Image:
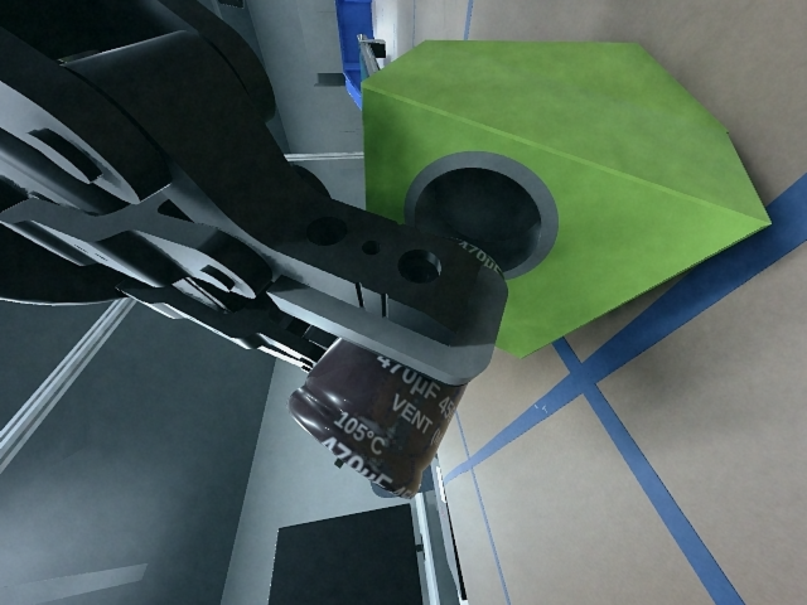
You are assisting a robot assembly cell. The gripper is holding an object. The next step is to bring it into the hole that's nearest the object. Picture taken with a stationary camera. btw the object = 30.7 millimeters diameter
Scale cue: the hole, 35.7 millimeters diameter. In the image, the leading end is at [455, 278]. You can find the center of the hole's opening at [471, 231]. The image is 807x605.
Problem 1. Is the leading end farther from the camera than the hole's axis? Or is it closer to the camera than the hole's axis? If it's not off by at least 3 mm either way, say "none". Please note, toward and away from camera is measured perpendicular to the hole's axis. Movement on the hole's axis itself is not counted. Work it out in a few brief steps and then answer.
Leading end at [455, 278], hole at [471, 231]
Gap along the axis ≈ 11.9 mm
Pushed straight in, it lands at [467, 251]
Its miss has a component of 20.1 px farther from the camera
Scale that way ≈ 2.58 px/mm
Offset = 20.1 / 2.58 = 7.8 mm
Answer: Farther

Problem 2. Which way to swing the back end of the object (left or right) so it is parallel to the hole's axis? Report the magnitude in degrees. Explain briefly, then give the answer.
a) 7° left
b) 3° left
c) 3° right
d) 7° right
Leading end at [455, 278]
50 mm back along its center line: [347, 447]
If it were straight, that would be at [372, 464]
The difference has a component of 30.0 px left
At about 5.13 px/mm, that's 30.0 / 5.13 = 5.8 mm
Its back end leans asin(5.8 / 50) = 7° that way, so its leading end points right
Answer: d
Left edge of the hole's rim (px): [414, 209]
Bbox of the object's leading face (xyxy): [410, 233, 509, 313]
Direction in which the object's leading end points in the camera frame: [0.53, -0.72, 0.45]
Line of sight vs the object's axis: 52°
